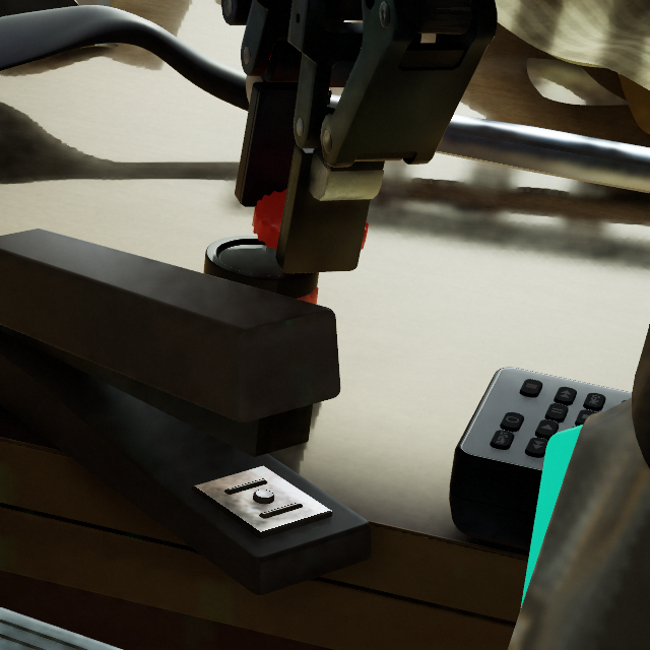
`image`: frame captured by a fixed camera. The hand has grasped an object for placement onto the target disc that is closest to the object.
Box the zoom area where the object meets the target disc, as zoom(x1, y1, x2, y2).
zoom(130, 40, 470, 380)
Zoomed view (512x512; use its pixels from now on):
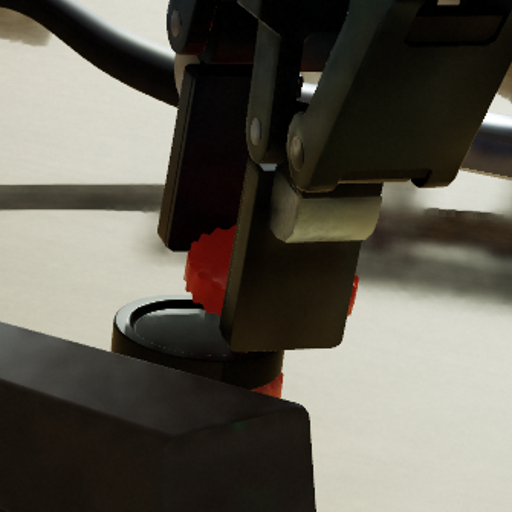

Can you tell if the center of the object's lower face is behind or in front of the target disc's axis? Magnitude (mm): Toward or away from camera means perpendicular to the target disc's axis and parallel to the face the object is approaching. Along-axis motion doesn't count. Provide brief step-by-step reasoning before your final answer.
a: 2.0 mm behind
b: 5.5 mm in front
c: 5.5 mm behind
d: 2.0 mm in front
Leading end at [268, 294], target disc at [200, 326]
Gap along the axis ≈ 5.7 mm
Pushed straight on, it lands at [265, 322]
Its miss has a component of 11.1 px away from the viewer
Scale that way ≈ 2.03 px/mm
Offset = 11.1 / 2.03 = 5.5 mm
So: c

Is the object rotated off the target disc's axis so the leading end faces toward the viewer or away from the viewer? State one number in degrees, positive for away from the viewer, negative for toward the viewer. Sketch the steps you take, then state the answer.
If it were straight, the object would be seen about 68° from end-on
It's seen about 62° from end-on
Its top leans 68 - 62 = 6° toward the viewer, so its leading end points away from the viewer
So: 6

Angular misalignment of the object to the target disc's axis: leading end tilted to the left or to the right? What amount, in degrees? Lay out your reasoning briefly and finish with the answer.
Leading end at [268, 294]
10 mm back along its center line: [276, 246]
If it were straight, that would be at [274, 244]
The difference has a component of 2.6 px to the right
At about 5.44 px/mm, that's 2.6 / 5.44 = 0.5 mm
Its top leans asin(0.5 / 10) = 3° that way, so its leading end points to the left
So: left, 3°

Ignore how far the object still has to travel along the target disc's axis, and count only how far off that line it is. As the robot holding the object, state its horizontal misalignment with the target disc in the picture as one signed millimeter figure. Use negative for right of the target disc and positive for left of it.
-11.9 mm

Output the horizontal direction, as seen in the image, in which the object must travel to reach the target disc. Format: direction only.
left

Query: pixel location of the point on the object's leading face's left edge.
[183, 280]

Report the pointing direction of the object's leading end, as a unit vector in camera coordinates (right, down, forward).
[-0.15, 0.85, 0.50]

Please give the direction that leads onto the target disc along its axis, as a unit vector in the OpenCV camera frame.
[-0.11, 0.91, 0.40]

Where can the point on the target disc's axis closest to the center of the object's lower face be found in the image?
[203, 297]
